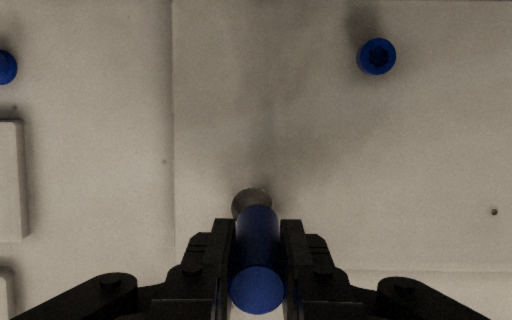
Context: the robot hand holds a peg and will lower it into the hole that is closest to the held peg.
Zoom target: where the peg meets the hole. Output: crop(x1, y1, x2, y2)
crop(180, 150, 330, 300)
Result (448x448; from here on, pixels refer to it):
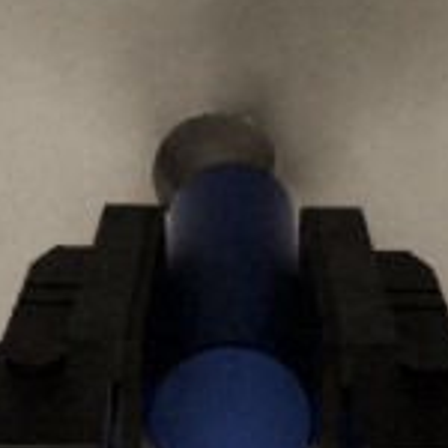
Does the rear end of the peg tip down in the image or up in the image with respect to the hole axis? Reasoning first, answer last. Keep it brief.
Leading end at (231, 219)
30 mm back along its center line: (231, 327)
If it were straight, that would be at (230, 296)
The difference has a component of 31.5 px down in the image
At about 8.93 px/mm, that's 31.5 / 8.93 = 3.5 mm
Its rear end leans asin(3.5 / 30) = 7° that way, so its leading end points up in the image
Final answer: Down
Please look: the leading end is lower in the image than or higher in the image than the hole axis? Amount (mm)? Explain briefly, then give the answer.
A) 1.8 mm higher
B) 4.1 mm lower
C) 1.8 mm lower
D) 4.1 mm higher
Leading end at (231, 219), hole at (216, 174)
Gap along the axis ≈ 7.8 mm
Pushed straight in, it lands at (232, 203)
Its miss has a component of 29.5 px down in the image
Scale that way ≈ 7.28 px/mm
Offset = 29.5 / 7.28 = 4.1 mm
Final answer: B
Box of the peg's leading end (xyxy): [169, 160, 294, 277]
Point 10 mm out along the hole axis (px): (215, 193)
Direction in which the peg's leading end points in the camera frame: [0.01, -0.26, 0.97]
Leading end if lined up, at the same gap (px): (215, 188)
